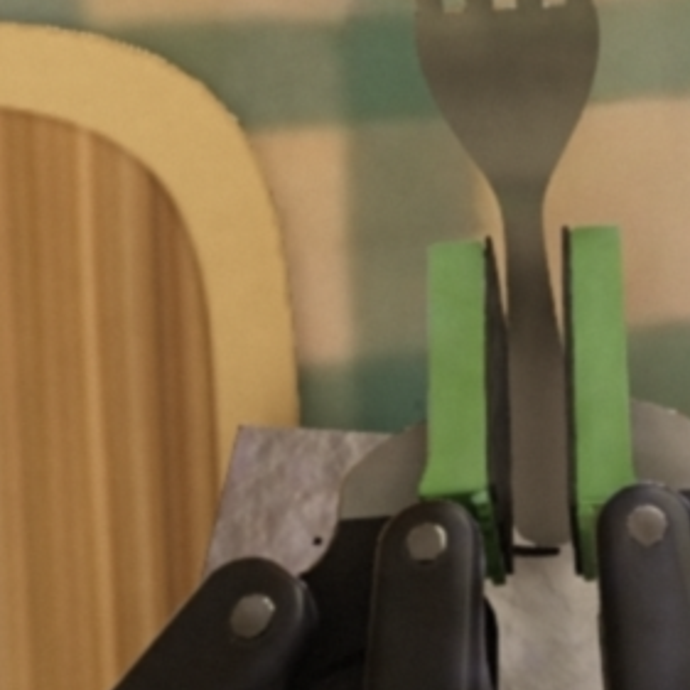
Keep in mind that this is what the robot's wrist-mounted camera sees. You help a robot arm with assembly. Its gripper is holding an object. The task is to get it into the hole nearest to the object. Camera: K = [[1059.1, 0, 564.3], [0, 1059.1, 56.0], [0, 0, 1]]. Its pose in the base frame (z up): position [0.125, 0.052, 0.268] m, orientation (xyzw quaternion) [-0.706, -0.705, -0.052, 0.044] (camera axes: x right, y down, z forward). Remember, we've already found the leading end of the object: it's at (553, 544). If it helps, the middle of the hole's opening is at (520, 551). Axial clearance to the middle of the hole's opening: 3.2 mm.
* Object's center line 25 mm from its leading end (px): (547, 483)
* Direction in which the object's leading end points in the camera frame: [0.03, 0.76, 0.65]
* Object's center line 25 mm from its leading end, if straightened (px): (574, 462)
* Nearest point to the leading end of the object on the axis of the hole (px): (523, 541)
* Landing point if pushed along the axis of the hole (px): (550, 554)
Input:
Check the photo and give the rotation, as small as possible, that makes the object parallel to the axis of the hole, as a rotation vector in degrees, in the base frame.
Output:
[-7, -9, -10]
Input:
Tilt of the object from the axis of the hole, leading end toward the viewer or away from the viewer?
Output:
Away
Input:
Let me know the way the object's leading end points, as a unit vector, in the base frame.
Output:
[0.76, 0.12, -0.63]
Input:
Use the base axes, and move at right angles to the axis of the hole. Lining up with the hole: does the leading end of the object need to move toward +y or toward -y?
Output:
-y
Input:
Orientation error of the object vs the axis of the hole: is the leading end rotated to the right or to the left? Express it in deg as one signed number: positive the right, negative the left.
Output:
9
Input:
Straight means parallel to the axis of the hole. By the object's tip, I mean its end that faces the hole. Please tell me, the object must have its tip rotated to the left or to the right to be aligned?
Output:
To the left.
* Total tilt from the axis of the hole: 16°
